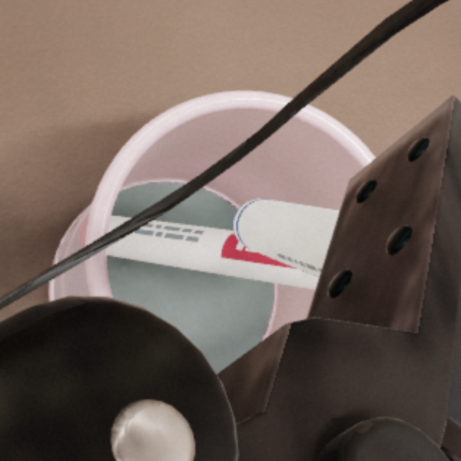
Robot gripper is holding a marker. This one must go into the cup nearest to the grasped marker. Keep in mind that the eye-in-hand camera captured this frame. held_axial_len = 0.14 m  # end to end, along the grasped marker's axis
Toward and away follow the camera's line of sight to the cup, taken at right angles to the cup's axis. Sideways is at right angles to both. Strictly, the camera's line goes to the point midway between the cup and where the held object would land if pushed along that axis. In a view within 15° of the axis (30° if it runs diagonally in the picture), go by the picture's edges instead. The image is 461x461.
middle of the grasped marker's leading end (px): (254, 223)
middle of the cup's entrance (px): (267, 251)
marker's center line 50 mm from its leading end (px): (317, 240)
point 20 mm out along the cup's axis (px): (295, 240)
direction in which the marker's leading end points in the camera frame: [-0.45, -0.05, 0.89]
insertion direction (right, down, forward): [-0.51, 0.19, 0.84]
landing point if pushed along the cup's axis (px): (252, 224)
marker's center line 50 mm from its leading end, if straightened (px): (332, 184)

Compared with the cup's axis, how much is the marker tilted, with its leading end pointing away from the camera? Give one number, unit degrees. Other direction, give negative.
9

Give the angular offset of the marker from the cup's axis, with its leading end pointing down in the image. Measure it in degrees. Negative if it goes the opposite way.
-11

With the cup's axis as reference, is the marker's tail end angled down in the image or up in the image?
down
